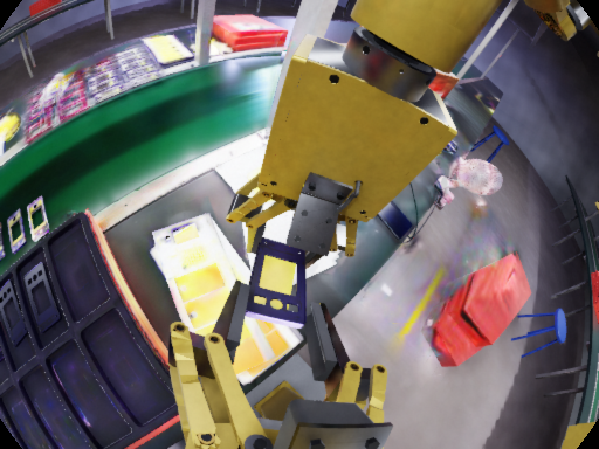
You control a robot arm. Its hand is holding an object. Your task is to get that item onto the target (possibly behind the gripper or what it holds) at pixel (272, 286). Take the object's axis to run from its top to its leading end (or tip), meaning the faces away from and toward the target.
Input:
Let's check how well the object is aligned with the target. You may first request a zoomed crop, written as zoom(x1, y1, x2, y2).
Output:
zoom(200, 180, 360, 340)
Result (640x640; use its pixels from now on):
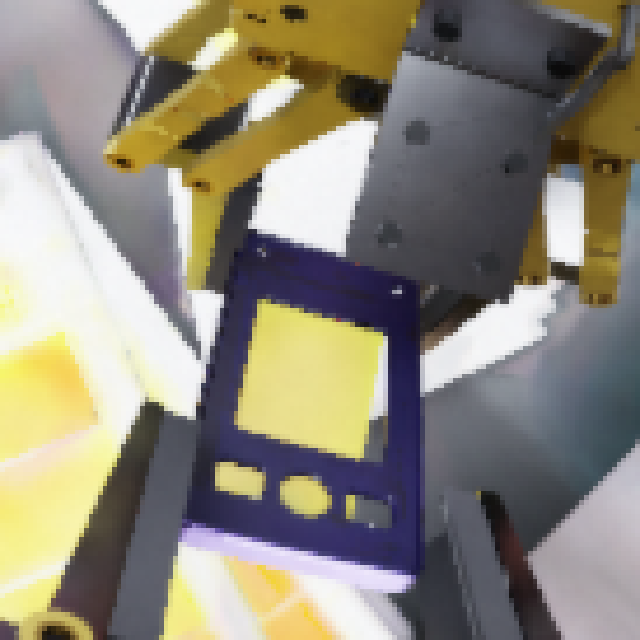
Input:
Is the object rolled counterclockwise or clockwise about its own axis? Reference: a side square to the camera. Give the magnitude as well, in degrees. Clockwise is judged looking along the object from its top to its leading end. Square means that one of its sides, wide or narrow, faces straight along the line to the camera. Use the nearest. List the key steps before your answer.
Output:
Across its leading end, its midline runs from (204,367) to (414,424)
Square to the camera, that would run from (210,353) to (412,438)
So it's rolled about 11° counterclockwise
=> 11° counterclockwise
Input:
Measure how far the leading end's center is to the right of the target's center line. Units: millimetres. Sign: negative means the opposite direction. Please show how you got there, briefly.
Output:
Leading end at (311,396), target at (288,425)
Gap along the axis ≈ 42.3 mm
Pushed straight on, it lands at (282,433)
Its miss has a component of 5.1 px left
Scale that way ≈ 3.54 px/mm
Offset = 5.1 / 3.54 = 1.4 mm
=> -1.4
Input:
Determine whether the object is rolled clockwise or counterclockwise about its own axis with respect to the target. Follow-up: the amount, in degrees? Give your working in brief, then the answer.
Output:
Across its leading end, its midline runs from (204,367) to (414,424)
Matched to the target, that would run from (204,367) to (414,423)
So it's rolled about 1° clockwise
=> 1° clockwise
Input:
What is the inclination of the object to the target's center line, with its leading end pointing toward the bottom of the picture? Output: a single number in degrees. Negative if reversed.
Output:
29
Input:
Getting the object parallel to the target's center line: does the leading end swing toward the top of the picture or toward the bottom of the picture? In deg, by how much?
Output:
29° up
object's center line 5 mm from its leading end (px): (317,382)
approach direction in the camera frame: [-0.27, 0.45, 0.85]
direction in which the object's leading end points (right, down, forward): [-0.34, 0.80, 0.50]
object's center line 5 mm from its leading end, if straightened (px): (315,391)
